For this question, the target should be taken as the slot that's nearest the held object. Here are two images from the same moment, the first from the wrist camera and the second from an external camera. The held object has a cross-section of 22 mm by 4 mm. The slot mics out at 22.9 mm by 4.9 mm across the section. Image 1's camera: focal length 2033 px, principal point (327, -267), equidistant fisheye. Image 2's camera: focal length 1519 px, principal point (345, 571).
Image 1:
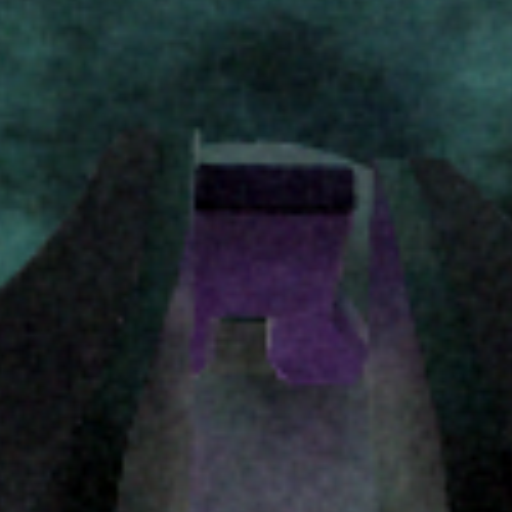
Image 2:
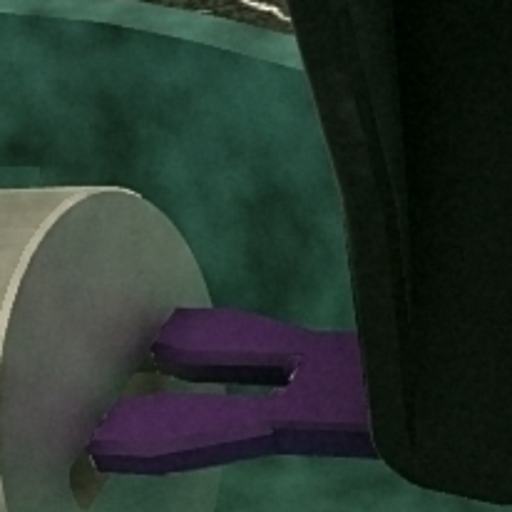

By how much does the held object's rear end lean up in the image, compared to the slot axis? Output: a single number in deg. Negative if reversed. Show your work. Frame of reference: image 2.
Leading end at (133, 387)
20 mm back along its center line: (330, 392)
If it were straight, that would be at (328, 391)
The difference has a component of 1.2 px down in the image
At about 11.25 px/mm, that's 1.2 / 11.25 = 0.1 mm
Its rear end leans asin(0.1 / 20) = 0° that way
So: 0

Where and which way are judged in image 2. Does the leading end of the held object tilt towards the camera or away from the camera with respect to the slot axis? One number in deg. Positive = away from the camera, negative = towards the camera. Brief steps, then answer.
Leading end at (133, 387)
20 mm back along its center line: (330, 392)
If it were straight, that would be at (328, 391)
The difference has a component of 1.7 px away from the camera
At about 4.32 px/mm, that's 1.7 / 4.32 = 0.4 mm
Its rear end leans asin(0.4 / 20) = 1° that way, so its leading end points towards the camera
So: -1

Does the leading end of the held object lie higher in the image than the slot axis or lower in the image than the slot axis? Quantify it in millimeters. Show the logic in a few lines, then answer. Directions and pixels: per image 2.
Leading end at (133, 387), slot at (126, 418)
Gap along the axis ≈ 0.5 mm
Pushed straight in, it lands at (128, 386)
Its miss has a component of 31.1 px up in the image
Scale that way ≈ 10.65 px/mm
Offset = 31.1 / 10.65 = 2.9 mm
So: higher, 2.9 mm

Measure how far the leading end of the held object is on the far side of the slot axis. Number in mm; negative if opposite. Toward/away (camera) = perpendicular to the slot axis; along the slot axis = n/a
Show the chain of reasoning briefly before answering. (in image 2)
Image 2: leading end at (133, 387), slot at (126, 418)
Image 1: leading end at (238, 367), slot at (260, 347)
Let g be the gap along the axis, d the offset away from image 2's camera, and s the offset downward in image 2
s ≈ -2.9 mm
In image 2 it looks 0.6 mm out along the axis: 0.86 g + 0.5 d + 0.01 s = 0.6
In image 1 it looks -1.6 mm across the axis (right is positive): -0.88 d + 0.48 s = -1.6
Solving: g = 0.6 mm, d = 0.2 mm
So: 0.2
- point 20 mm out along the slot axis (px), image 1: (276, 261)
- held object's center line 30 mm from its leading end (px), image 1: (255, 225)
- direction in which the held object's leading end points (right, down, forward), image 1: [-0.08, 0.63, 0.77]
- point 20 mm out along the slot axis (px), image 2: (321, 424)
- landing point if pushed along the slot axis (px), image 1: (237, 369)
